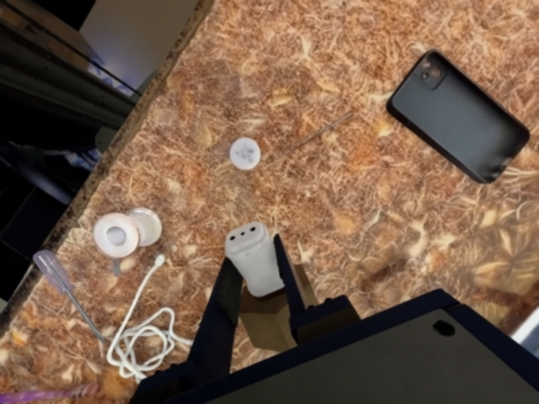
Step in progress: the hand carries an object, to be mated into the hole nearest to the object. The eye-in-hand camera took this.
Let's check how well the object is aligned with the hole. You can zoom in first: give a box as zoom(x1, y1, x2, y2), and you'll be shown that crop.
zoom(190, 210, 320, 340)
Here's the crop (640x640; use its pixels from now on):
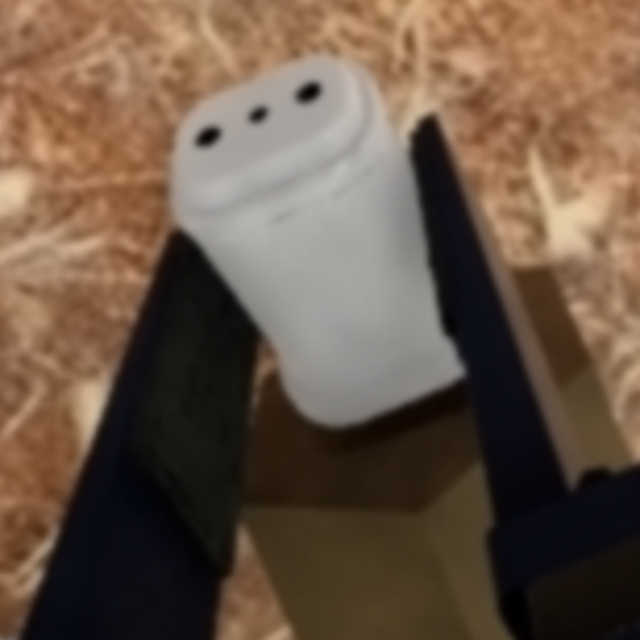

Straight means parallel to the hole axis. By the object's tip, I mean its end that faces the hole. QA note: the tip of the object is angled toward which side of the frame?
Right

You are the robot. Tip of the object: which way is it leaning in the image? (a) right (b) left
a
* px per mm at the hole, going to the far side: 2.6
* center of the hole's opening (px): [407, 370]

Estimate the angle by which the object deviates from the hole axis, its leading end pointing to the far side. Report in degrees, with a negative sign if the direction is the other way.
24
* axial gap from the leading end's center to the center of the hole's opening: 9.8 mm

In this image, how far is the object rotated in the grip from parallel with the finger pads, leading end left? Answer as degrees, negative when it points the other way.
3
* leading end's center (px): [389, 326]
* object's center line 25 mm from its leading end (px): [340, 246]
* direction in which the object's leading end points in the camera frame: [0.36, 0.79, 0.50]
